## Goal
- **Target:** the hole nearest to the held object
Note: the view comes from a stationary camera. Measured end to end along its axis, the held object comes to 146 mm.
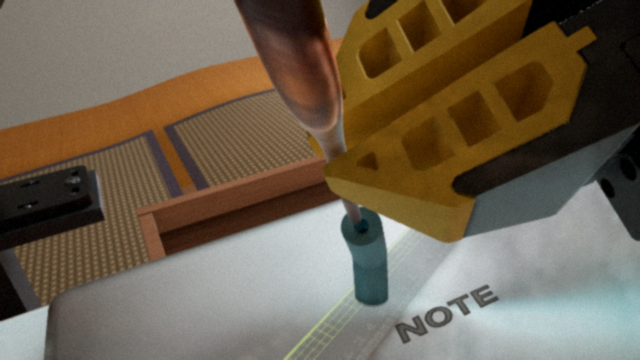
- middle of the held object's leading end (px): x=355, y=220
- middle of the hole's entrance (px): x=361, y=225
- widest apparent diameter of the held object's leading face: 11 px
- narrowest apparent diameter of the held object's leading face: 10 px
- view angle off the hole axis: 19°
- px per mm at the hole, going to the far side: 2.4
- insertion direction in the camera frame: [0.18, 0.40, 0.90]
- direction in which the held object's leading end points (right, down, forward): [0.17, 0.39, 0.90]
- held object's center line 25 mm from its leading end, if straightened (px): x=348, y=197
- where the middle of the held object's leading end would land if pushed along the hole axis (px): x=356, y=220

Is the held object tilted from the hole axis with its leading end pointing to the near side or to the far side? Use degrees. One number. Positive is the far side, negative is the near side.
1

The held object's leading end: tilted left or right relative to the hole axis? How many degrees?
0°

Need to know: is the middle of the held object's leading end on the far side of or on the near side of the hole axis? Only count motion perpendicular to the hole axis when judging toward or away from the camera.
far side

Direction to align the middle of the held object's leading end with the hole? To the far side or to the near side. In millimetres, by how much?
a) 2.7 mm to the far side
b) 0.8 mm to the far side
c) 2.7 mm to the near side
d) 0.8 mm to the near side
c

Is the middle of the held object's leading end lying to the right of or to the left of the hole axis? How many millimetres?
1.3 mm left

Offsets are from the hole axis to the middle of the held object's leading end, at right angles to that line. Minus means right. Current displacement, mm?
1.3 mm
